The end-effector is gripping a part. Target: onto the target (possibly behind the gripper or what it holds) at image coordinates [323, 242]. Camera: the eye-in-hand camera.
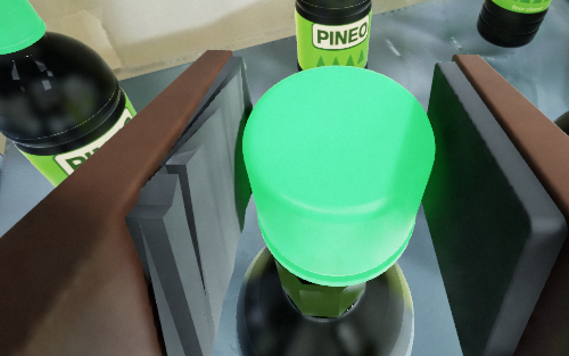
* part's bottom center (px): [335, 205]
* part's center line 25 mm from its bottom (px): [338, 127]
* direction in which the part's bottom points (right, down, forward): [0.01, 0.65, 0.76]
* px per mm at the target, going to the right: 4.0
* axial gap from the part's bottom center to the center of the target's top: 25 mm
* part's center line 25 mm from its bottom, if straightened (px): [338, 122]
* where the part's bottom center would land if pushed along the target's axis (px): [334, 254]
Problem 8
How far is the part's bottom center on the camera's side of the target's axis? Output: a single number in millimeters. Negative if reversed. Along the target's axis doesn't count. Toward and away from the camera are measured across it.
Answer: 3
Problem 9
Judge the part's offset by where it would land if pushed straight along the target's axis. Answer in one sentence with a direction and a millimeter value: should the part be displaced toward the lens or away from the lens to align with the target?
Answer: It should be displaced 3 mm away from the lens.
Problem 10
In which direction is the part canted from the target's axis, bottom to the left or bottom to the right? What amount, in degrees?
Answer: 0°
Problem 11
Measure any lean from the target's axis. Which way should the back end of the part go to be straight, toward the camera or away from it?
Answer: Away from the camera, by 2°.
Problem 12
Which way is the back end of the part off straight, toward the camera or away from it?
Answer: Toward the camera, by 2°.
